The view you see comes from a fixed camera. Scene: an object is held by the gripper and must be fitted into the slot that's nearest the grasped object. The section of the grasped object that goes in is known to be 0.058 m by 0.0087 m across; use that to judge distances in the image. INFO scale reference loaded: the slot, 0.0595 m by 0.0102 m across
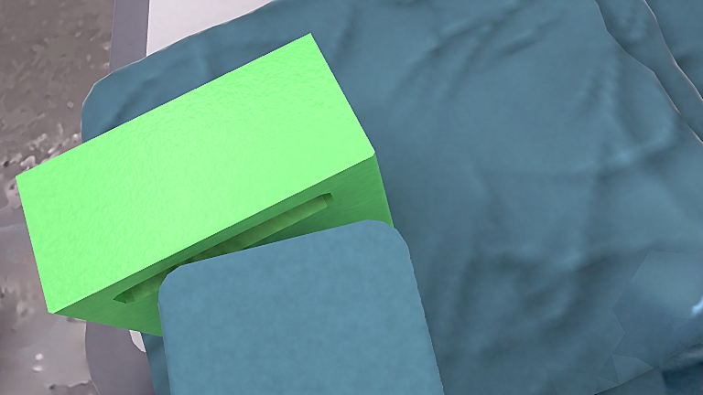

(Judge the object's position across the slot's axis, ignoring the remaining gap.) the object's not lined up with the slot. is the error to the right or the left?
to the right

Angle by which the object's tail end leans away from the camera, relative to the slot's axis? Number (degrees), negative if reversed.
10

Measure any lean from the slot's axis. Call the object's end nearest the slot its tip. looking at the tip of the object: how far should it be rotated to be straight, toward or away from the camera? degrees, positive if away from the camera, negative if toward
+10°

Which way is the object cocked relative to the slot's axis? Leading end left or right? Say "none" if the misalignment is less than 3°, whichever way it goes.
right

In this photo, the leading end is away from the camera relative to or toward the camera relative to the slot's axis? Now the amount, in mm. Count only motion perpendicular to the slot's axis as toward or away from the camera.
toward, 12.8 mm

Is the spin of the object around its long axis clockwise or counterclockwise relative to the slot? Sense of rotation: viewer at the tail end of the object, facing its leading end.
counterclockwise

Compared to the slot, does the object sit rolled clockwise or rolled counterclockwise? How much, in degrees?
counterclockwise, 3°

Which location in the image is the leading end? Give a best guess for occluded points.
(276, 244)

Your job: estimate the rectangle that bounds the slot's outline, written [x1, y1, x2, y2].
[113, 193, 334, 303]

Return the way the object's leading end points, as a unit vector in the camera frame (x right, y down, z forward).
[-0.22, -0.95, 0.23]

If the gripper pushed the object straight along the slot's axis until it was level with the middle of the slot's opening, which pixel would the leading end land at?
(262, 212)
